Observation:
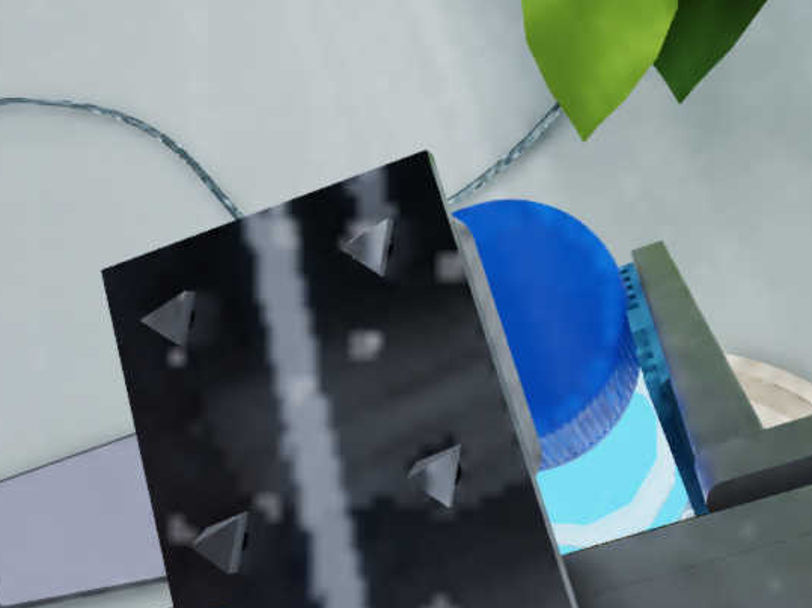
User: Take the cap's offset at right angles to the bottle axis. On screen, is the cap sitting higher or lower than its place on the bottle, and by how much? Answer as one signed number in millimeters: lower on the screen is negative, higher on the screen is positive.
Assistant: +8.3 mm
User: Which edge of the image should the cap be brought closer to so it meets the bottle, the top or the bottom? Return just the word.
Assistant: bottom
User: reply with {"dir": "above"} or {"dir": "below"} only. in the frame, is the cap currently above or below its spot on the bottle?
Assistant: {"dir": "above"}
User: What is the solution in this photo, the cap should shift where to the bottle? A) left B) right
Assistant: B
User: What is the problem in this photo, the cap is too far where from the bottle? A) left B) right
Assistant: A
